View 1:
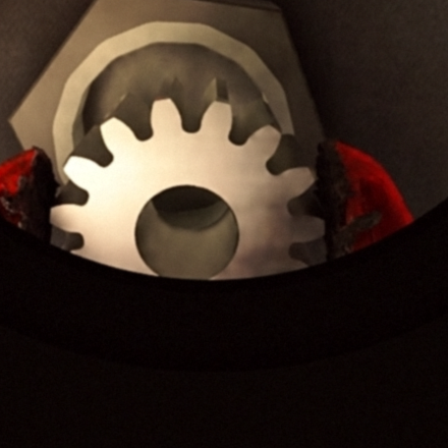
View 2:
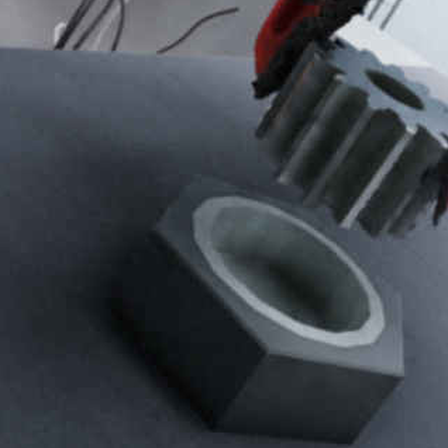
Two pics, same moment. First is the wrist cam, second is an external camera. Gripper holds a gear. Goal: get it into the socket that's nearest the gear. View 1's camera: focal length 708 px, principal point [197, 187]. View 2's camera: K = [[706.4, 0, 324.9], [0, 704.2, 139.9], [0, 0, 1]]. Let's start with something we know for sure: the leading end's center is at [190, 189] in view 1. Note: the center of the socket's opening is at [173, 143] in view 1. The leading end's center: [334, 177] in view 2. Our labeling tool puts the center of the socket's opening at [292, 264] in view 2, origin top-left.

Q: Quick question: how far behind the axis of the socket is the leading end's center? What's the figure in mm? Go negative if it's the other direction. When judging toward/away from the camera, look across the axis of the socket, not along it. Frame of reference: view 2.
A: 3.3
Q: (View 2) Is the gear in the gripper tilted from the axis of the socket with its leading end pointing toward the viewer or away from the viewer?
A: Away
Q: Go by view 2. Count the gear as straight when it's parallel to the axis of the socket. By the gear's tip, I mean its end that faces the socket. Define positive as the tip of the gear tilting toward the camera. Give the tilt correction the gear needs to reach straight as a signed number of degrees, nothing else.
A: 4
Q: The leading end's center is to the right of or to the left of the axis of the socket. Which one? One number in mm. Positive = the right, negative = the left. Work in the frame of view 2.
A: -2.9
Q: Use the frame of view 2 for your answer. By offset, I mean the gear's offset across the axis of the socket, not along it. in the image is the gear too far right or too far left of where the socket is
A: too far left
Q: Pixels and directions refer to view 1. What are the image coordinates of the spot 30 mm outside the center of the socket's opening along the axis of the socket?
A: [169, 190]
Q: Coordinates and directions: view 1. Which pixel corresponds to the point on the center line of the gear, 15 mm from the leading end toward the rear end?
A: [188, 214]
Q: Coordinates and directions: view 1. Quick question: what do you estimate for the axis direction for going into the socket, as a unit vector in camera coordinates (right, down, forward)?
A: [-0.01, -0.33, 0.94]
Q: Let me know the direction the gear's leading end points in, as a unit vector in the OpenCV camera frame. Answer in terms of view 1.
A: [0.01, -0.27, 0.96]
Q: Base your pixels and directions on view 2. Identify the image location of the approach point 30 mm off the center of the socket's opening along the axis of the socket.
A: [360, 162]
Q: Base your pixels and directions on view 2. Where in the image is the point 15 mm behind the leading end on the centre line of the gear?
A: [369, 126]
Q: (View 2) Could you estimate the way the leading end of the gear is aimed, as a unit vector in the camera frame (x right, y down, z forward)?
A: [-0.51, 0.79, 0.34]
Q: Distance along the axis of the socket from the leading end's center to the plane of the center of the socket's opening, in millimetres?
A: 22.5 mm
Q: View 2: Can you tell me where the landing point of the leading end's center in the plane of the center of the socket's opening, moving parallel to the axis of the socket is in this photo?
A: [285, 252]
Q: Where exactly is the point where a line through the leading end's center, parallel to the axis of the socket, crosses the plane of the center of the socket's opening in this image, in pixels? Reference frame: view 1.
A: [190, 154]
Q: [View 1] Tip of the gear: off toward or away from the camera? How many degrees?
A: Away, 4°
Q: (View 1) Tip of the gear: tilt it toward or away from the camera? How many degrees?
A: Toward, 4°
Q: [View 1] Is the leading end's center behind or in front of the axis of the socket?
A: Behind
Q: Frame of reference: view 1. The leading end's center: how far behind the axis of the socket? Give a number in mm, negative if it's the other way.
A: 2.3
